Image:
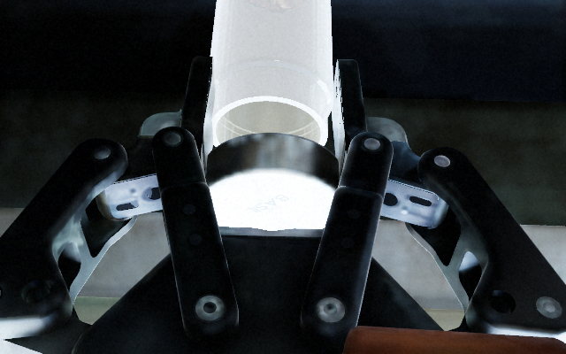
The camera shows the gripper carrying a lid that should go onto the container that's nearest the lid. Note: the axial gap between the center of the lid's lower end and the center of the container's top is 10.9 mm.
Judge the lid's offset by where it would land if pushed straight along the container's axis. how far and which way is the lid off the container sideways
1.8 mm right
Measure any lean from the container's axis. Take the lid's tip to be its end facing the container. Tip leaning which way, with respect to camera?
Toward the camera.
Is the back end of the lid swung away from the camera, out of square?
Yes
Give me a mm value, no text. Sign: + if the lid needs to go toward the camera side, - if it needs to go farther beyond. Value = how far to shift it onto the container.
4.6
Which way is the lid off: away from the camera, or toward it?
away
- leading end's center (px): (272, 171)
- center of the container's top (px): (268, 135)
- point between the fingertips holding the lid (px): (275, 79)
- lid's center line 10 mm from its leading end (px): (271, 198)
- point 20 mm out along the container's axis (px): (265, 187)
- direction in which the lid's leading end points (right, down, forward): [0.02, -0.86, 0.52]
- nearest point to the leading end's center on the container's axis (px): (266, 163)
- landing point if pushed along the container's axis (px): (273, 143)
